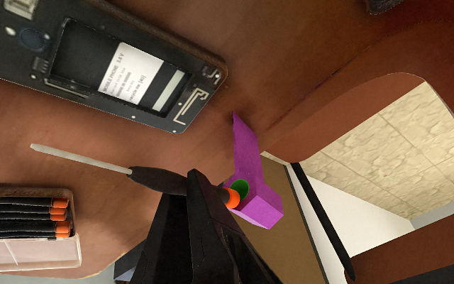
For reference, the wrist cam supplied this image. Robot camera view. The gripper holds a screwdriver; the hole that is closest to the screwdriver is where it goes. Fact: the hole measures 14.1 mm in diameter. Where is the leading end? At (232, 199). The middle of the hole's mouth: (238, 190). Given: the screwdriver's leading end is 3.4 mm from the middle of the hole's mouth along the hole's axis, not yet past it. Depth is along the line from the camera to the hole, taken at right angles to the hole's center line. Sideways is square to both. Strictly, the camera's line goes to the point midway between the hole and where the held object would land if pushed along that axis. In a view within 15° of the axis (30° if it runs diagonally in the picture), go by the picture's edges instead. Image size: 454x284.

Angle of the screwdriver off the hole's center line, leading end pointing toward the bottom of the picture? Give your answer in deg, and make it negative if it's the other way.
-8
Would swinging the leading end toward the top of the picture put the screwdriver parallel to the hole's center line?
no
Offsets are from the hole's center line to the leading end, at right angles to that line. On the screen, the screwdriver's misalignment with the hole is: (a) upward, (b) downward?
(b) downward
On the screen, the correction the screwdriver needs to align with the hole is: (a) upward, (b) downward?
(a) upward
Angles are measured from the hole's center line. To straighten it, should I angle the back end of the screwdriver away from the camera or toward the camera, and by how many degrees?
Away from the camera, 12 degrees
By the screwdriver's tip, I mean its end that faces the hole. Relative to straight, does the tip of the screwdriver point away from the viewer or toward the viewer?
away
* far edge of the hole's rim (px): (231, 185)
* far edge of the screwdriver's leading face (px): (225, 194)
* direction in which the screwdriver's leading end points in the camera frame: [0.48, 0.28, 0.83]
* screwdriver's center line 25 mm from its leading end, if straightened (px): (208, 183)
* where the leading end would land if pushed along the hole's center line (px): (235, 201)
